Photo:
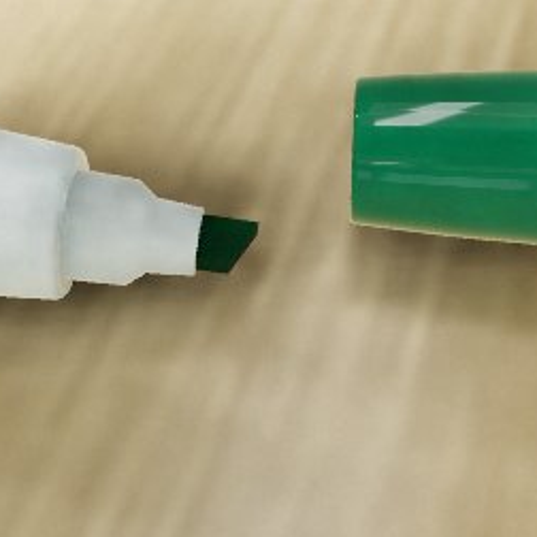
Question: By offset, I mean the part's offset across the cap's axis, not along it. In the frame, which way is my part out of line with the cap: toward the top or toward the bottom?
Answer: bottom

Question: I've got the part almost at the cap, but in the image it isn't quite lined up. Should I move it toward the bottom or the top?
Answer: top

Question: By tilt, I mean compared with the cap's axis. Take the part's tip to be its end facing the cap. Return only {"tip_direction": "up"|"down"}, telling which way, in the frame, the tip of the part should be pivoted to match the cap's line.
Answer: {"tip_direction": "up"}

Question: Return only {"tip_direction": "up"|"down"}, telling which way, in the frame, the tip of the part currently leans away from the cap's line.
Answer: {"tip_direction": "down"}

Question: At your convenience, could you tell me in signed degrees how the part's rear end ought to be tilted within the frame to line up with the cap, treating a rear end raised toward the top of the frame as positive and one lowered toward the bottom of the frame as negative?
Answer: -6.2°

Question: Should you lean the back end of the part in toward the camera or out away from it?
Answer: away

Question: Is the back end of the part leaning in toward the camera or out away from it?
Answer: toward

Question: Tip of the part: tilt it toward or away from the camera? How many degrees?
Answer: Toward, 5.6°
